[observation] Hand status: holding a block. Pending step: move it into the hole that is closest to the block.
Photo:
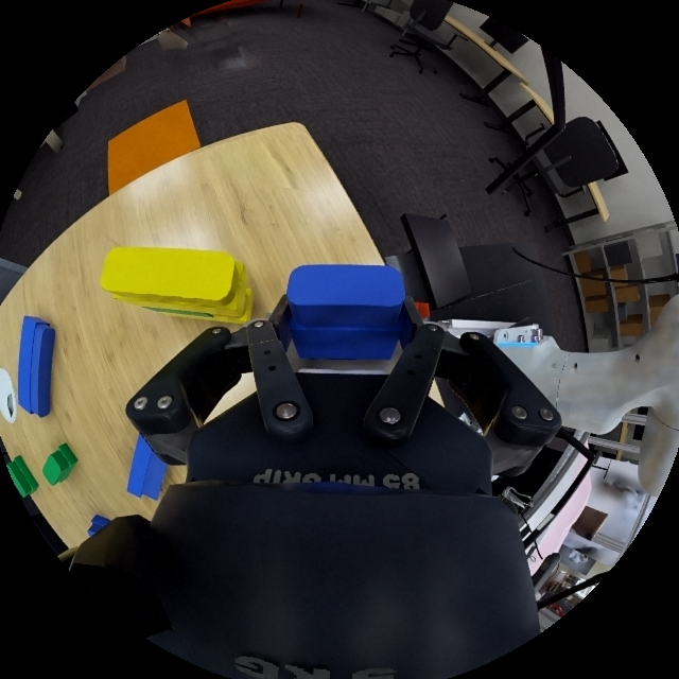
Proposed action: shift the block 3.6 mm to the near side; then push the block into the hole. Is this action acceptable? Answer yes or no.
No. That move goes the wrong way. Swing the block's back end 3 deg to the far side, pivoting on its leading end. Move the block 3.6 mm to the far side. Then guide it straight in.
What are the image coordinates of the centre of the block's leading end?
(345, 338)
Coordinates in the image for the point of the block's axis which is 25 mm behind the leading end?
(345, 319)
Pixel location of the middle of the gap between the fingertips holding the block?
(346, 308)
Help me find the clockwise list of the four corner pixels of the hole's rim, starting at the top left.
(302, 320), (387, 321), (391, 360), (298, 358)
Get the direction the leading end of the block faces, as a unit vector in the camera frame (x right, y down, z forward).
[0.02, 0.48, 0.88]
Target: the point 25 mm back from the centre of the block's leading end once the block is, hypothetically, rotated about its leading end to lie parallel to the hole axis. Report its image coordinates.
(345, 317)
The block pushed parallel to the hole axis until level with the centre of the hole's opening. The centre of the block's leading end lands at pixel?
(345, 343)
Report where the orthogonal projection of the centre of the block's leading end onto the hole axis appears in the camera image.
(345, 334)
